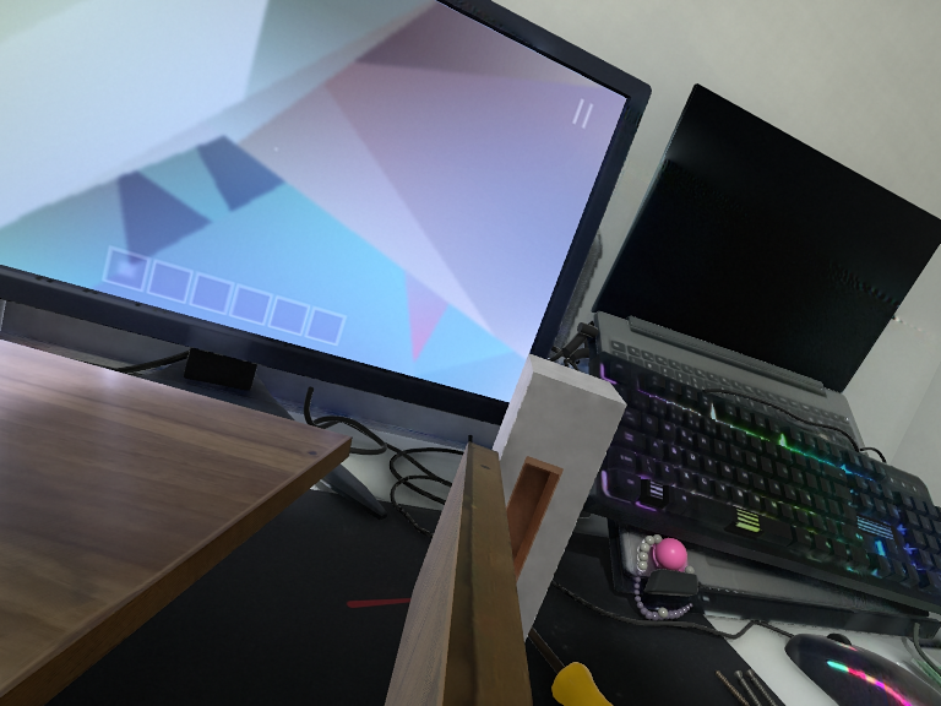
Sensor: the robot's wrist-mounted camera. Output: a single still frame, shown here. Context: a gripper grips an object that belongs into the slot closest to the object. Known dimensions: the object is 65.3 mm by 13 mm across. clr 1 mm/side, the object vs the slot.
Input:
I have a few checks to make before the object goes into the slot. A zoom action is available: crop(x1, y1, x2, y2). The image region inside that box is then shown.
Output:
crop(280, 266, 720, 706)
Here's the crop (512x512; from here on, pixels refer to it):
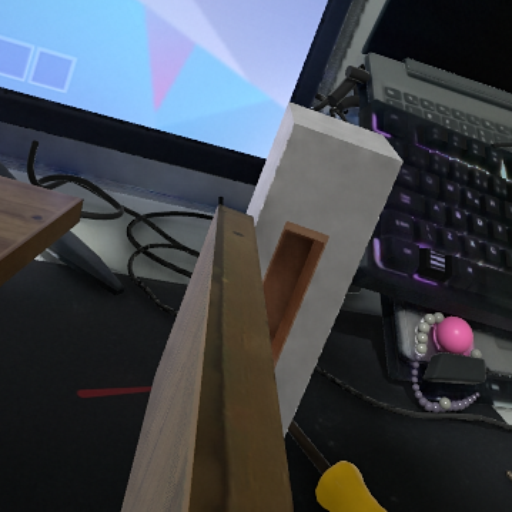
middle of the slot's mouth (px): (272, 316)
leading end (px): (203, 297)
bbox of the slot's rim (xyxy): [222, 229, 324, 399]
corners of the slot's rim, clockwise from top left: (285, 229), (324, 242), (260, 399), (222, 386)
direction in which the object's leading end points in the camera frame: [0.02, -0.06, 1.00]
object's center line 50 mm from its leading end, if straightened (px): (189, 387)
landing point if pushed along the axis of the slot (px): (206, 280)
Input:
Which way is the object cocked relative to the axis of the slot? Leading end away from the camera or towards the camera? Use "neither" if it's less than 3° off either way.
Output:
away
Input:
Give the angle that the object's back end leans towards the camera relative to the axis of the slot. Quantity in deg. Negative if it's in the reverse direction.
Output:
8
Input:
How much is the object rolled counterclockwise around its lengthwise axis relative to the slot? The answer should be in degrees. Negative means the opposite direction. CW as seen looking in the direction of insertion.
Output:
0
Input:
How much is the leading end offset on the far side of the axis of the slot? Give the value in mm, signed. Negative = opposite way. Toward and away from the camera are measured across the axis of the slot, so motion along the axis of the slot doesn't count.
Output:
-13
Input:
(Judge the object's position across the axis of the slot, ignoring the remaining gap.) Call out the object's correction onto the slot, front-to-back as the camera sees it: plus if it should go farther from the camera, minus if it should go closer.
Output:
+13 mm
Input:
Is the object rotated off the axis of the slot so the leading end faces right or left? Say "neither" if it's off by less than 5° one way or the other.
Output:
neither
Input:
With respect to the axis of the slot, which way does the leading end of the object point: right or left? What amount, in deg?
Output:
left, 2°
